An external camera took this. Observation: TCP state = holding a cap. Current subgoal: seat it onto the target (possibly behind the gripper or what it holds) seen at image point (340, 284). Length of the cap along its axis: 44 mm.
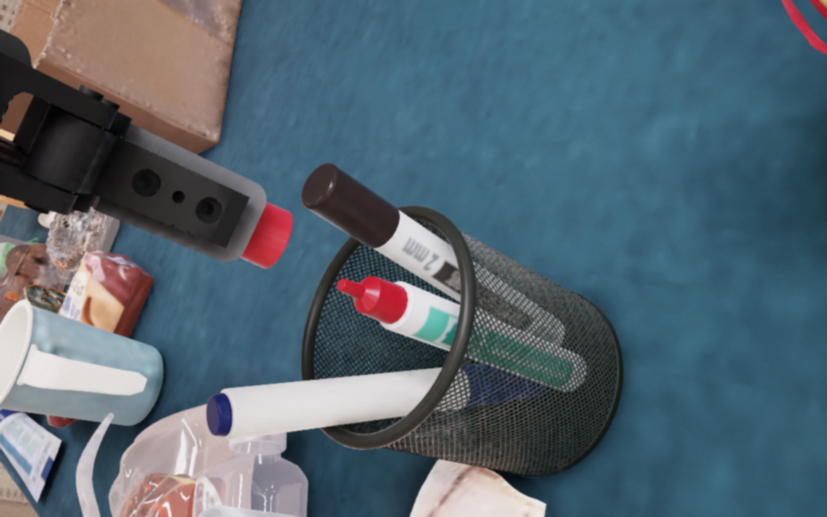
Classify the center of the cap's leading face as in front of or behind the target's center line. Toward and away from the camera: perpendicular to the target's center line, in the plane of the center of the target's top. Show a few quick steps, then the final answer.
Leading end at (276, 240), target at (340, 284)
Gap along the axis ≈ 27.7 mm
Pushed straight on, it lands at (351, 270)
Its miss has a component of 4.7 px toward the viewer
Scale that way ≈ 1.87 px/mm
Offset = 4.7 / 1.87 = 2.5 mm
Answer: In front

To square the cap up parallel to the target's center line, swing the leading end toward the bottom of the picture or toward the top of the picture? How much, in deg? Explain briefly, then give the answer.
Leading end at (276, 240)
10 mm back along its center line: (245, 226)
If it were straight, that would be at (247, 227)
The difference has a component of 0.9 px toward the top of the picture
At about 3.63 px/mm, that's 0.9 / 3.63 = 0.2 mm
Its rear end leans asin(0.2 / 10) = 1° that way, so its leading end points toward the bottom of the picture
Answer: Up, 1°

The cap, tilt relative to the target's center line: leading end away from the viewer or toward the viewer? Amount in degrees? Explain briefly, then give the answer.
Leading end at (276, 240)
10 mm back along its center line: (245, 226)
If it were straight, that would be at (247, 227)
The difference has a component of 2.4 px away from the viewer
At about 1.68 px/mm, that's 2.4 / 1.68 = 1.4 mm
Its rear end leans asin(1.4 / 10) = 8° that way, so its leading end points toward the viewer
Answer: Toward, 8°

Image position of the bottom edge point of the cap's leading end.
(264, 268)

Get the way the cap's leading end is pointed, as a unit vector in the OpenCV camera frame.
[0.78, 0.37, 0.51]

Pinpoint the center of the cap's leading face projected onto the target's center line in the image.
(265, 255)
